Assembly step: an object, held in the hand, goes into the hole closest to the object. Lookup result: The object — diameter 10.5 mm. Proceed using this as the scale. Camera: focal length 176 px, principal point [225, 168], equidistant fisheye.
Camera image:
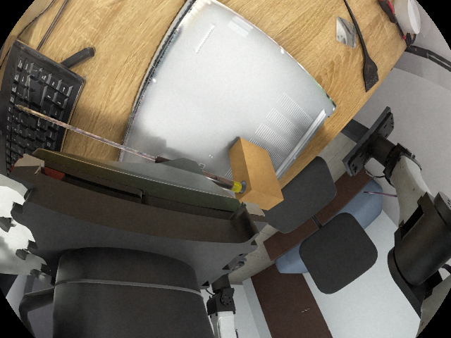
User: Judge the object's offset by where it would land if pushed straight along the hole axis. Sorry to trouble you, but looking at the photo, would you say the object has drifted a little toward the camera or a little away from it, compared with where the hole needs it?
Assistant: toward
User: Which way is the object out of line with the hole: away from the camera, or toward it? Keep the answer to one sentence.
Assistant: It is out of line toward the camera.
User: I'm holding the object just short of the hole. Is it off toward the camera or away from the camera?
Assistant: It's off toward the camera.
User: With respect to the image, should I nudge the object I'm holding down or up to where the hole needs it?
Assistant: up
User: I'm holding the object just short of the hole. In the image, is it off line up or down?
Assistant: down
